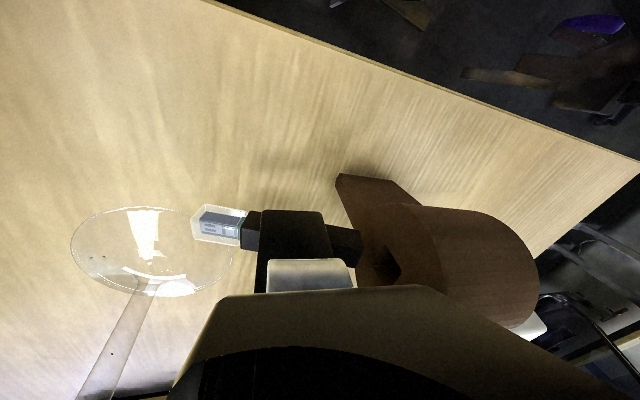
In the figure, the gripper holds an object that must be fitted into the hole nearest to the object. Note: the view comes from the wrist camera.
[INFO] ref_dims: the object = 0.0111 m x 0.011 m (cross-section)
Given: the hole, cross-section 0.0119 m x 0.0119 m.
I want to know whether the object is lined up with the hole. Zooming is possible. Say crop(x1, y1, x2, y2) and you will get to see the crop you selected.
crop(280, 190, 410, 320)
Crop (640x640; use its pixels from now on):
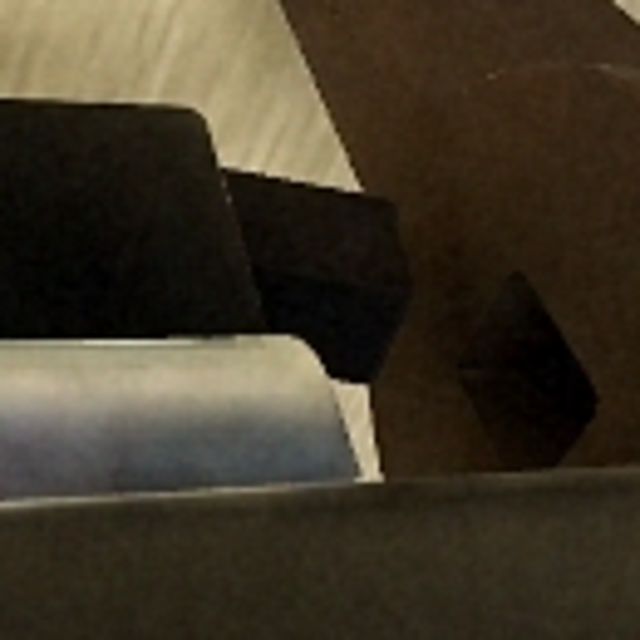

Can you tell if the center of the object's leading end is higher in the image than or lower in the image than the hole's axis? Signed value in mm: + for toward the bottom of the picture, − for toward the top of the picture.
-6.6

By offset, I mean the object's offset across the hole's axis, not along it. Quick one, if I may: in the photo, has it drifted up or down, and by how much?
Up, 6.6 mm

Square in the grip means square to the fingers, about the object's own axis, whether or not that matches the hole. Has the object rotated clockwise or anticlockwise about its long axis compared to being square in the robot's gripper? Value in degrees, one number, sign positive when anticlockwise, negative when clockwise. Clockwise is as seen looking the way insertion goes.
2

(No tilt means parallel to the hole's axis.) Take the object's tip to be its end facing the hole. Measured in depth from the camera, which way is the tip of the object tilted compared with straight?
Toward the camera

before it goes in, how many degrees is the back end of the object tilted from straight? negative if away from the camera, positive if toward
-12°

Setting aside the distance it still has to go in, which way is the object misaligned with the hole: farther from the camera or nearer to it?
Farther

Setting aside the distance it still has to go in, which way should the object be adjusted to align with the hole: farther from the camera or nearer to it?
Nearer
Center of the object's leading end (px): (387, 292)
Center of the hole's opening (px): (521, 383)
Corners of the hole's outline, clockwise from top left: (516, 261), (605, 401), (525, 510), (453, 368)
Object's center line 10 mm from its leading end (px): (264, 270)
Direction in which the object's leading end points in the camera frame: [0.98, 0.19, 0.07]
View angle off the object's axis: 73 degrees
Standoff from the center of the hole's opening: 5.2 mm
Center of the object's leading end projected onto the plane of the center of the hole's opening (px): (444, 292)
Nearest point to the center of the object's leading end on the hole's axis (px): (458, 384)
